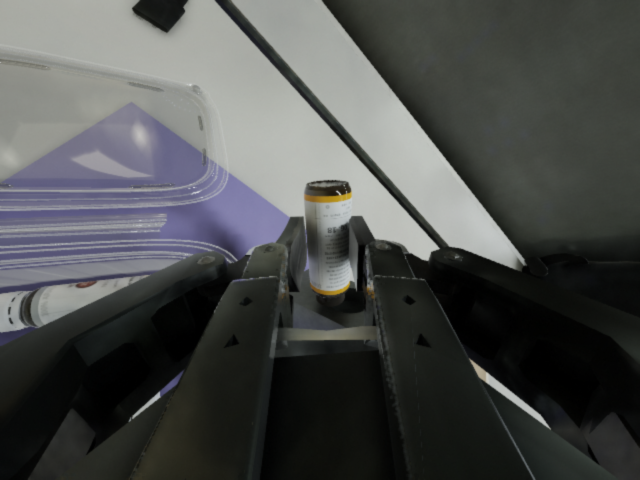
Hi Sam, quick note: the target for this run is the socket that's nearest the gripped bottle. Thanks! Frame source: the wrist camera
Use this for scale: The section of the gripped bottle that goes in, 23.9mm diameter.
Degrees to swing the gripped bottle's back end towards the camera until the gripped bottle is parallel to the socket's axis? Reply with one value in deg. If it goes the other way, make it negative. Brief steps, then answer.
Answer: If it were straight, the gripped bottle would be seen about 55° from end-on
It's seen about 51° from end-on
Its back end leans 55 - 51 = 4° closer to the camera, so its leading end points farther from the camera
=> -4

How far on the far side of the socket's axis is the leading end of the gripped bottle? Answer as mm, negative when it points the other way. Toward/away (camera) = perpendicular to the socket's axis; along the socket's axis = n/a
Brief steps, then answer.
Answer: Leading end at (330, 296), socket at (349, 299)
Gap along the axis ≈ 3.0 mm
Pushed straight in, it lands at (330, 300)
Its miss has a component of 1.4 px closer to the camera
Scale that way ≈ 0.96 px/mm
Offset = 1.4 / 0.96 = 1.5 mm
=> -1.5

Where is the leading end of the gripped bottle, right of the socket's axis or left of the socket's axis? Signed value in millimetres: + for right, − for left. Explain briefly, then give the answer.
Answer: Leading end at (330, 296), socket at (349, 299)
Gap along the axis ≈ 3.0 mm
Pushed straight in, it lands at (330, 300)
Its miss has a component of 18.7 px left
Scale that way ≈ 1.57 px/mm
Offset = 18.7 / 1.57 = 11.9 mm
=> -11.9
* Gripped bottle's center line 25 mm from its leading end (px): (329, 262)
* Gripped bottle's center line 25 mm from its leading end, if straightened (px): (329, 260)
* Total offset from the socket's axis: 12.0 mm
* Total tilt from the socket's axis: 5°
